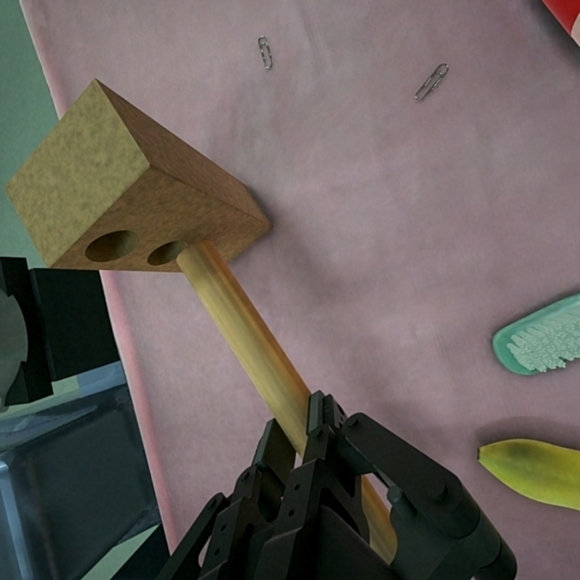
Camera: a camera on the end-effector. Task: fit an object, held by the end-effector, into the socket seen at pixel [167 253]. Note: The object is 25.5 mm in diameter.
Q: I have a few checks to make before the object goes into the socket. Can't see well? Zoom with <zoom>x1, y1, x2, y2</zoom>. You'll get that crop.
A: <zoom>90, 170, 280, 360</zoom>
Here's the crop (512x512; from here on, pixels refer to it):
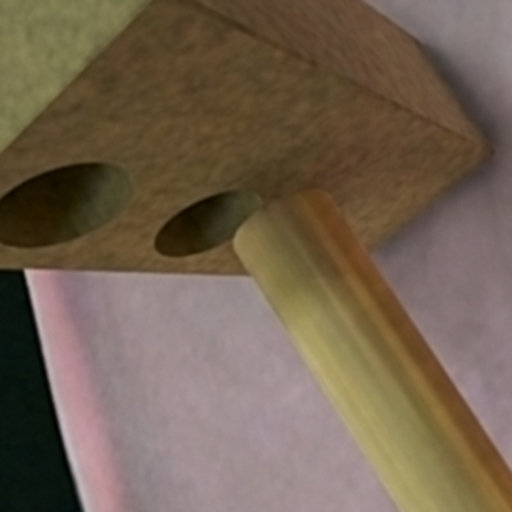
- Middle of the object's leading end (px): x=281, y=219
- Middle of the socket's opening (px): x=209, y=224
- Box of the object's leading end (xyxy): [230, 186, 329, 251]
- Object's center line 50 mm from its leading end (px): x=394, y=394
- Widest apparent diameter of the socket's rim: 117 px
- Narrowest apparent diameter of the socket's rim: 49 px
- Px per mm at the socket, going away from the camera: 1.9
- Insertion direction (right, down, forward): [-0.55, -0.82, 0.13]
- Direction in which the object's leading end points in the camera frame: [-0.56, -0.82, 0.12]
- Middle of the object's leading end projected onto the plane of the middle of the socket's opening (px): x=263, y=191
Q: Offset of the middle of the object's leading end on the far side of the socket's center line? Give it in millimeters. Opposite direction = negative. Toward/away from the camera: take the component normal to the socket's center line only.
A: -2.4
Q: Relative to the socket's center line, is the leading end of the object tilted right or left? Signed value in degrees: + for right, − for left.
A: -1
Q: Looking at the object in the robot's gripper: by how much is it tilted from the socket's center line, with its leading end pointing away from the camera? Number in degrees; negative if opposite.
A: 0
